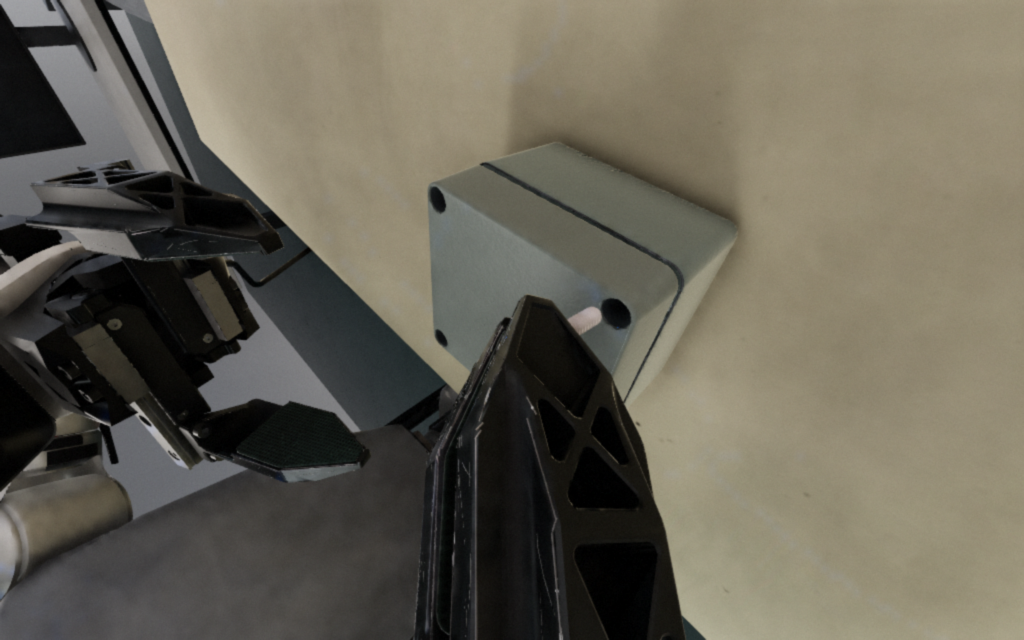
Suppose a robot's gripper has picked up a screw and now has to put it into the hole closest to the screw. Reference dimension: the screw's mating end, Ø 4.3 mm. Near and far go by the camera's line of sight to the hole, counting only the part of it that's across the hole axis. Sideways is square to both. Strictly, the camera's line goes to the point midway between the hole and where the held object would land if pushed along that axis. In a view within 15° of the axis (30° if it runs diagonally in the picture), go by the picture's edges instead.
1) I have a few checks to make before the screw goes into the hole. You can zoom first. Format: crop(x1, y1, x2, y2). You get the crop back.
crop(530, 220, 660, 350)
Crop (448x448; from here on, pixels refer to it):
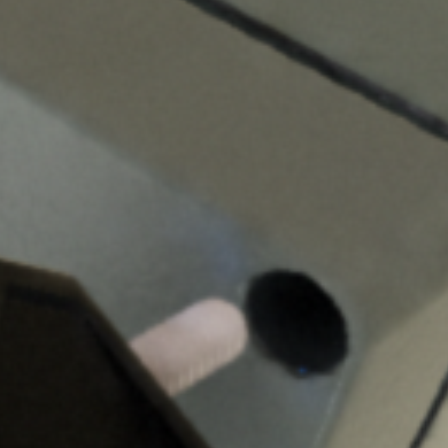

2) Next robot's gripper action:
Swing the screw's back end 5° down in the image, pivoting on its leading end. Shift the screw 3 mm down in the image and 4 mm away from the camera. Then guide it straight in.

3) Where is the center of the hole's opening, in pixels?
(292, 324)

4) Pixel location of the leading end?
(226, 324)

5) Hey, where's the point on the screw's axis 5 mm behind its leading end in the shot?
(175, 354)

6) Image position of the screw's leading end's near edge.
(245, 309)

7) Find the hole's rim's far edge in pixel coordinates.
(258, 350)

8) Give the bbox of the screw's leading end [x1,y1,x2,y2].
[200, 293, 253, 354]

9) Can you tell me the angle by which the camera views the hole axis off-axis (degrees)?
44°

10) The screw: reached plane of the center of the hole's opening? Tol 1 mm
no

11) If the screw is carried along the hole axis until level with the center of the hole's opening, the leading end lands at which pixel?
(306, 264)
